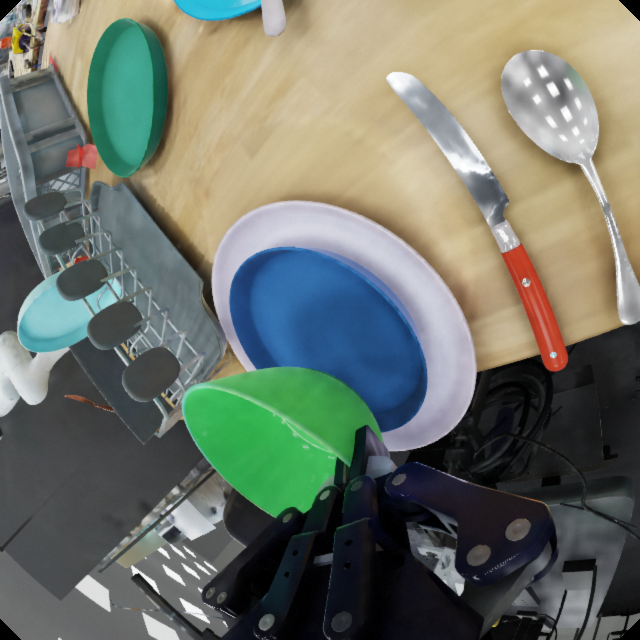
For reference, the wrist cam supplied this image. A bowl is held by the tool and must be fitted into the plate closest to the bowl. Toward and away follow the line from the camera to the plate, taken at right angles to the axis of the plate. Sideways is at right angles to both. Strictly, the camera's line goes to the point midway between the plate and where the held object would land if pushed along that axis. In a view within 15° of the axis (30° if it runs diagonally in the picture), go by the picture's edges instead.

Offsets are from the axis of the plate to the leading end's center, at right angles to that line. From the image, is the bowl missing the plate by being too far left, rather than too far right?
No

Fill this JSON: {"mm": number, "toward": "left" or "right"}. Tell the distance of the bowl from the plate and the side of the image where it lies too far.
{"mm": 32.9, "toward": "right"}

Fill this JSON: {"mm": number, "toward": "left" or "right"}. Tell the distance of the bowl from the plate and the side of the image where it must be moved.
{"mm": 32.9, "toward": "left"}

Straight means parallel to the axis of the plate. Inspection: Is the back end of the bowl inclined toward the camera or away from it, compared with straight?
The back end is inclined 7.2° toward the camera.

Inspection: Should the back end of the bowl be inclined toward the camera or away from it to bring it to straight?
The back end should be inclined 7.2° away from the camera.

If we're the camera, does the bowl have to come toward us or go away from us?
toward us

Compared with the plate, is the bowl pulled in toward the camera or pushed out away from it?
Pushed out
